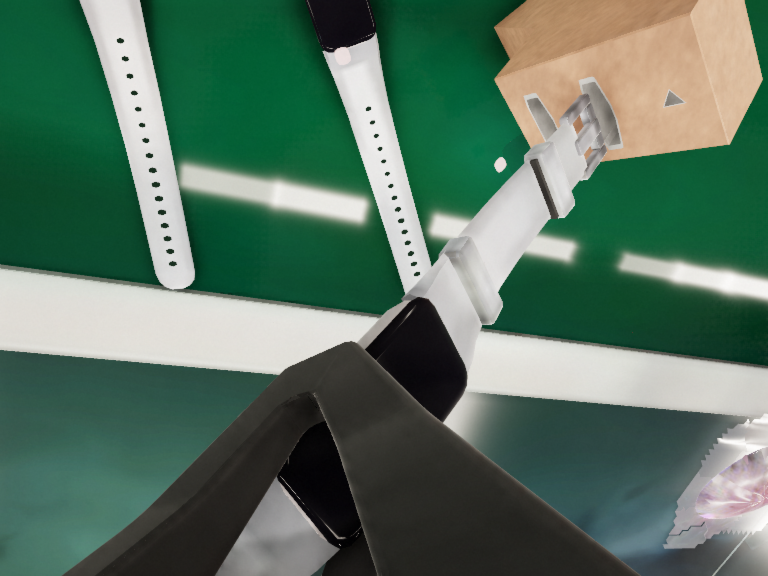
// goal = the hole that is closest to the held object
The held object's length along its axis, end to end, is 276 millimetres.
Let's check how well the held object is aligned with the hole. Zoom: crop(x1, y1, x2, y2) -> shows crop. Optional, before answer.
crop(410, 10, 710, 310)
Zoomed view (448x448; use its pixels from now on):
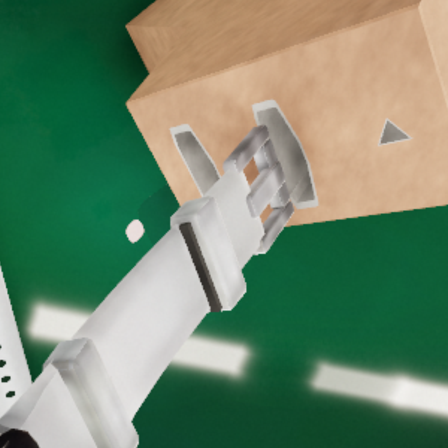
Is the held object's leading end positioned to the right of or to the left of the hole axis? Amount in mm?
0 mm
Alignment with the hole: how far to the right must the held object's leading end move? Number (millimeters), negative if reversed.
0
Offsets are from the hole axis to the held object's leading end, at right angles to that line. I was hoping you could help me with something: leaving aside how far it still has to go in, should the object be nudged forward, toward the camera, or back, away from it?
back
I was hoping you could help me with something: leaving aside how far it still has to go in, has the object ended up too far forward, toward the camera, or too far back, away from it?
forward
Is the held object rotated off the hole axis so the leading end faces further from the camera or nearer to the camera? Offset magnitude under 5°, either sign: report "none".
further
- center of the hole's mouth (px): [288, 156]
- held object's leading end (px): [278, 168]
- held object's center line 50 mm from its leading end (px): [173, 290]
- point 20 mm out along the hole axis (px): [247, 217]
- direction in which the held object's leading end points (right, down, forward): [0.59, -0.60, 0.54]
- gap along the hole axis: 5 mm
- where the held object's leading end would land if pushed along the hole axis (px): [288, 153]
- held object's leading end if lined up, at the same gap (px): [278, 172]
